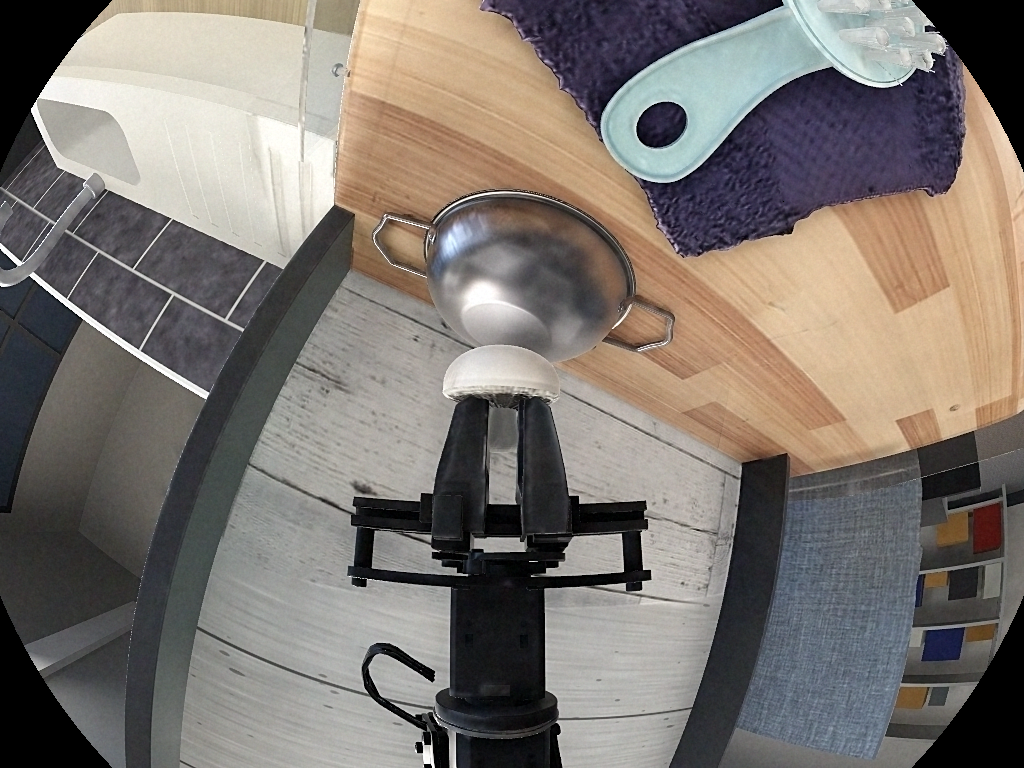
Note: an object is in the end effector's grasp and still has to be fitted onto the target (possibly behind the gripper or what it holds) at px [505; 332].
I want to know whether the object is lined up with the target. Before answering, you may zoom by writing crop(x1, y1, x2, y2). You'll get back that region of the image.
crop(420, 250, 700, 530)
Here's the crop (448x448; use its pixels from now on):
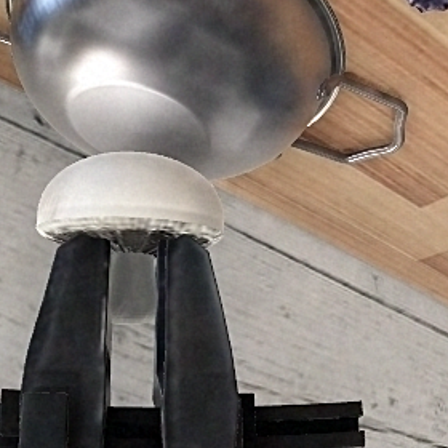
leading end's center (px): (135, 161)
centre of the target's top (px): (137, 132)
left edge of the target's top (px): (56, 104)
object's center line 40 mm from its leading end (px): (125, 324)
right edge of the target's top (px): (218, 161)
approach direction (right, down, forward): [0.28, -0.87, 0.41]
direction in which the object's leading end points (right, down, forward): [0.05, -0.98, 0.19]
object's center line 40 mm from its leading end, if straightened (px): (83, 311)
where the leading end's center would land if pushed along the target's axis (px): (144, 134)

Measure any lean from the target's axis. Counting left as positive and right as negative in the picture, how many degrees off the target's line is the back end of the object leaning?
-15.0°

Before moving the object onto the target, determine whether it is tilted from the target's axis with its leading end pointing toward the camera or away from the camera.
toward
